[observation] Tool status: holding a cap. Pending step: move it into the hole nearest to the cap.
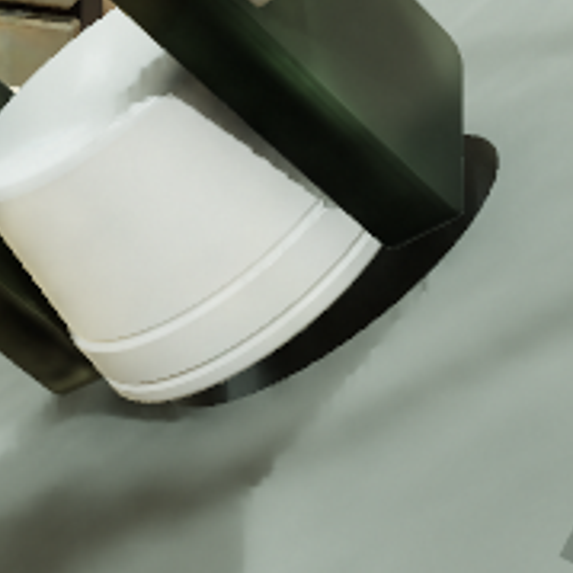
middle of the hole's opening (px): (325, 266)
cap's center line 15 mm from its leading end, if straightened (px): (155, 140)
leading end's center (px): (258, 270)
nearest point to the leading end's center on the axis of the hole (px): (303, 238)
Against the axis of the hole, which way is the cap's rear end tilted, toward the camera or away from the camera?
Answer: toward
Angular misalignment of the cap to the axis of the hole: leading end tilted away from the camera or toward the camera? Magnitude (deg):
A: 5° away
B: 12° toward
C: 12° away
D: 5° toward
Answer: A
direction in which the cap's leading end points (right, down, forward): [0.60, 0.72, 0.35]
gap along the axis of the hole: 3.4 mm
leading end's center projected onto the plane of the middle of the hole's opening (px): (280, 298)
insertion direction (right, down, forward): [0.60, 0.75, 0.27]
